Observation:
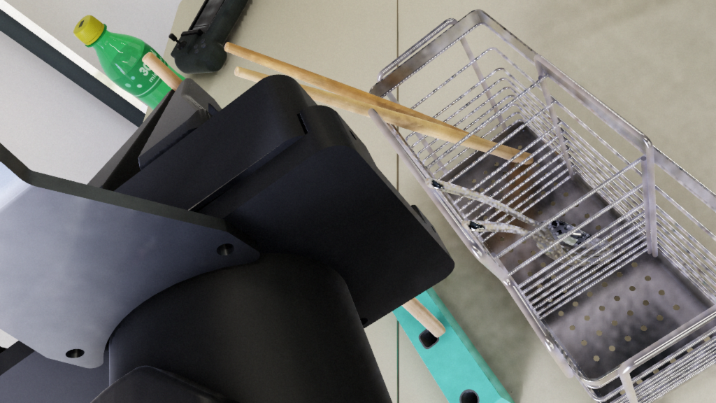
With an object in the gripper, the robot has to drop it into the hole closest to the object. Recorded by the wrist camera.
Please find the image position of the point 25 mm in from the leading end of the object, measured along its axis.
(422, 314)

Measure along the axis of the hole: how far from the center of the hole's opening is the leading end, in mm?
2.0 mm

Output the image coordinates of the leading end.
(439, 330)

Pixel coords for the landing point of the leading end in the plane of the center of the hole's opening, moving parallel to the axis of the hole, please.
(440, 331)

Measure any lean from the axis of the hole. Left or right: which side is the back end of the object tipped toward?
Left

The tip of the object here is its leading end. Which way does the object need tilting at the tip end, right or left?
Left

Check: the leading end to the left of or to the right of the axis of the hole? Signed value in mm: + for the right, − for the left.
8.1

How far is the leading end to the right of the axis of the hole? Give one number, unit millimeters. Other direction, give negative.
8.1

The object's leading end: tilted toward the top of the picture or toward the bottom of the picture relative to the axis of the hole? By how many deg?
9 deg down

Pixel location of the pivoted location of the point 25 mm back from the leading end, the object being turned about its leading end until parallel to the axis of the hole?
(424, 320)

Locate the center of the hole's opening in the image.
(428, 338)

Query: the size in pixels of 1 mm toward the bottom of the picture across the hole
1.5

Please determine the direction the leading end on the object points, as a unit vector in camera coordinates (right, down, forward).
[0.52, 0.56, 0.64]

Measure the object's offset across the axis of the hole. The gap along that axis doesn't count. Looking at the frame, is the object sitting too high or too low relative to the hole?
Too high
